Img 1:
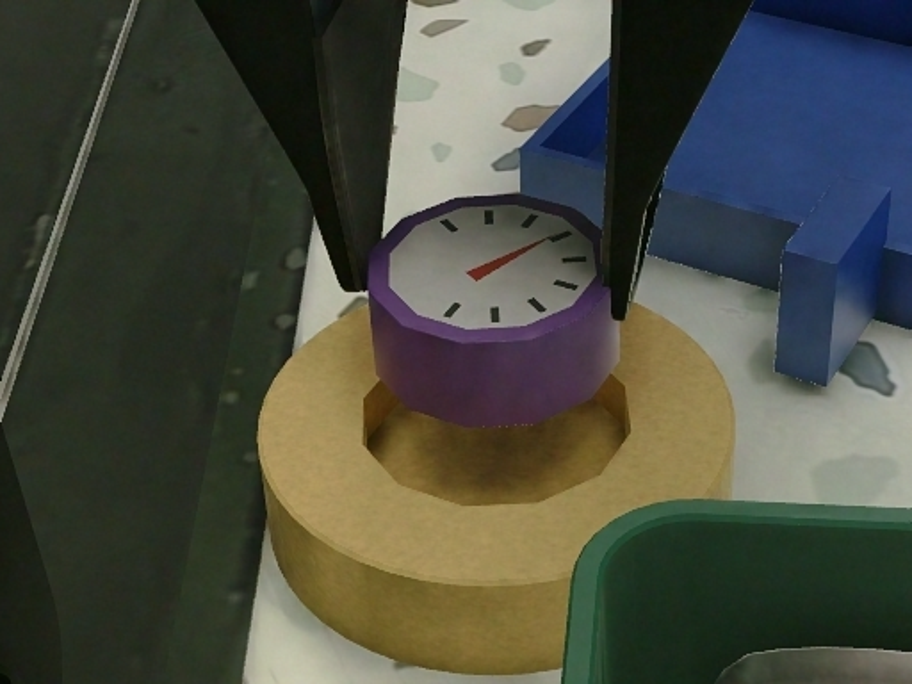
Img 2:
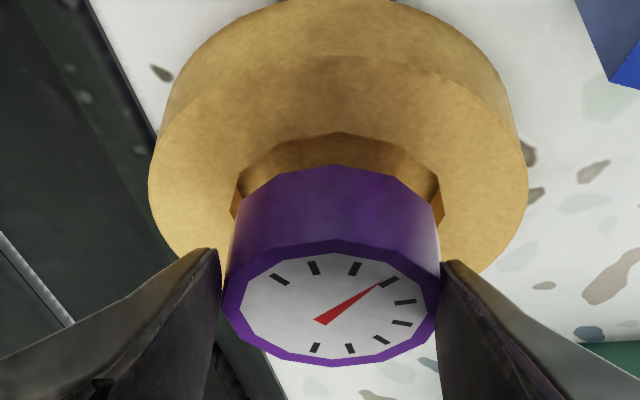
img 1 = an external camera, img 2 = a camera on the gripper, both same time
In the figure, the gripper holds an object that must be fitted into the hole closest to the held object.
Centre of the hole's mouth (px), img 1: (495, 414)
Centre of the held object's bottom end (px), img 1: (496, 348)
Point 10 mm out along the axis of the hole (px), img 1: (493, 374)
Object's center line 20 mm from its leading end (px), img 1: (491, 264)
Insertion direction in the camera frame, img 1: [0.04, 0.79, 0.61]
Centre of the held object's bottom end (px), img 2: (334, 237)
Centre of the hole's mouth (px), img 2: (336, 213)
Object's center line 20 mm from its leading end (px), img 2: (333, 311)
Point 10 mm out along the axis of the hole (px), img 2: (336, 244)
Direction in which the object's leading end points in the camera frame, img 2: [0.03, -0.74, 0.68]
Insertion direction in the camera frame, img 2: [0.02, -0.73, 0.69]
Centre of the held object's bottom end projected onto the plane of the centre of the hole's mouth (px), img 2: (334, 198)
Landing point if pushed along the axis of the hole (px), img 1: (498, 397)
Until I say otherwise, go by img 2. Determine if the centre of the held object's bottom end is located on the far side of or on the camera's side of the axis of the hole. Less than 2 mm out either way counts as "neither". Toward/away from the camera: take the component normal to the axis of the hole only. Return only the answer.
Camera's side
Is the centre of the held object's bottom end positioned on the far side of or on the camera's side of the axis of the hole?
Camera's side
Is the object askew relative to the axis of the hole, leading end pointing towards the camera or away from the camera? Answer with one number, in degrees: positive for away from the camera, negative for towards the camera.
-1
